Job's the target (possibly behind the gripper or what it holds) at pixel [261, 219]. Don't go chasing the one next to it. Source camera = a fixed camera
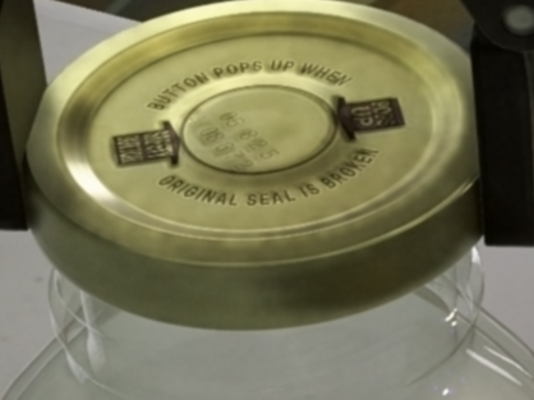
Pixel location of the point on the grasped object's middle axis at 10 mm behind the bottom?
[260, 128]

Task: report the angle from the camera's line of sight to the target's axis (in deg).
59

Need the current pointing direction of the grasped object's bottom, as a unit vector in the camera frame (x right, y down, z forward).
[0.07, 0.82, 0.56]

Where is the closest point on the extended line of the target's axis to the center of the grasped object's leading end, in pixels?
[259, 187]

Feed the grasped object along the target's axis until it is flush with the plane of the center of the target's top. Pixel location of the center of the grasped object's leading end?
[267, 219]

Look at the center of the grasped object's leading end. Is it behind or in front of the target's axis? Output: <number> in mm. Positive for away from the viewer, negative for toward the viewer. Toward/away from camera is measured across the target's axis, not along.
-0.2

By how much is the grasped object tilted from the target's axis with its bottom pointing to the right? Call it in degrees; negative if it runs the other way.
1

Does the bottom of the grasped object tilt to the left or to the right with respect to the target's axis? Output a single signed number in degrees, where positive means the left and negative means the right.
-1

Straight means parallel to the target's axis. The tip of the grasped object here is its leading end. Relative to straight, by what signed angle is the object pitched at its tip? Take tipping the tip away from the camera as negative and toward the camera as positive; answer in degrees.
-4°

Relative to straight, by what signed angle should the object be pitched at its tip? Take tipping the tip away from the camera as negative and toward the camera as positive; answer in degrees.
+4°

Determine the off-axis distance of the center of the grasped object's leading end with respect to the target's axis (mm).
0.9
